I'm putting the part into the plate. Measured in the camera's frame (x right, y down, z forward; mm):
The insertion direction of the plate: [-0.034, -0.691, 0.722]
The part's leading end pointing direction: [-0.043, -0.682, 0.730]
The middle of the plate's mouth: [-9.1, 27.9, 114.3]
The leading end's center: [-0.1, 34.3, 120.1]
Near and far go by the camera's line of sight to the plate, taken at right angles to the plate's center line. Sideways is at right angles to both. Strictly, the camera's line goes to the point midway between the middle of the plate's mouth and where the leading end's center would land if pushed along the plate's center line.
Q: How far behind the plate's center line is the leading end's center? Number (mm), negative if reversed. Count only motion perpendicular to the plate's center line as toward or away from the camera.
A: 8.3
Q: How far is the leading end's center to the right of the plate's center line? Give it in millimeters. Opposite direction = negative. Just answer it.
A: 9.2
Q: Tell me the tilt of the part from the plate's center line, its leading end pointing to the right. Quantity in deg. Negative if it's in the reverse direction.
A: -1
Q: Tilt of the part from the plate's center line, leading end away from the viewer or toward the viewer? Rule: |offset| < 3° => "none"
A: none
